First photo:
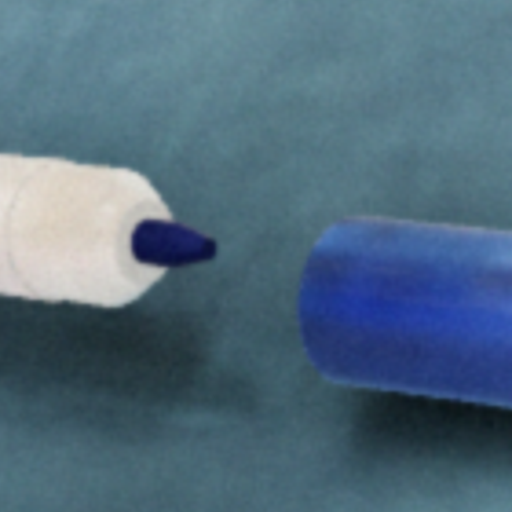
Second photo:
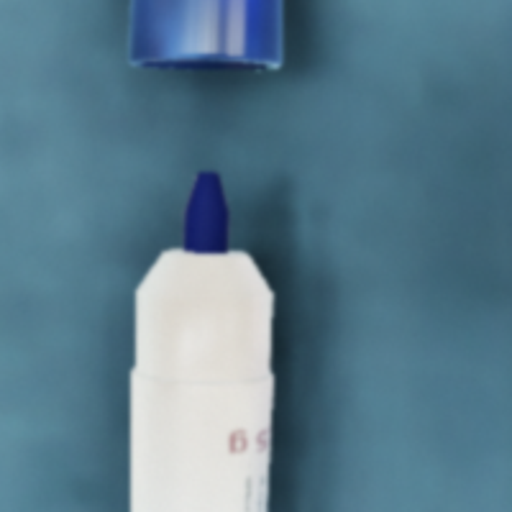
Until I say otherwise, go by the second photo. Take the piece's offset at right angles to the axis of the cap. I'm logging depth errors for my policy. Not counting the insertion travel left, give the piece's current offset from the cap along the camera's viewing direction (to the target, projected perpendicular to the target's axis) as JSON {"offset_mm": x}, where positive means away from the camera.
{"offset_mm": -7.4}
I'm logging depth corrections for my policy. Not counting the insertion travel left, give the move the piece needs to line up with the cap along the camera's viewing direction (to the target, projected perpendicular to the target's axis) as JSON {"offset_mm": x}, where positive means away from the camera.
{"offset_mm": 7.4}
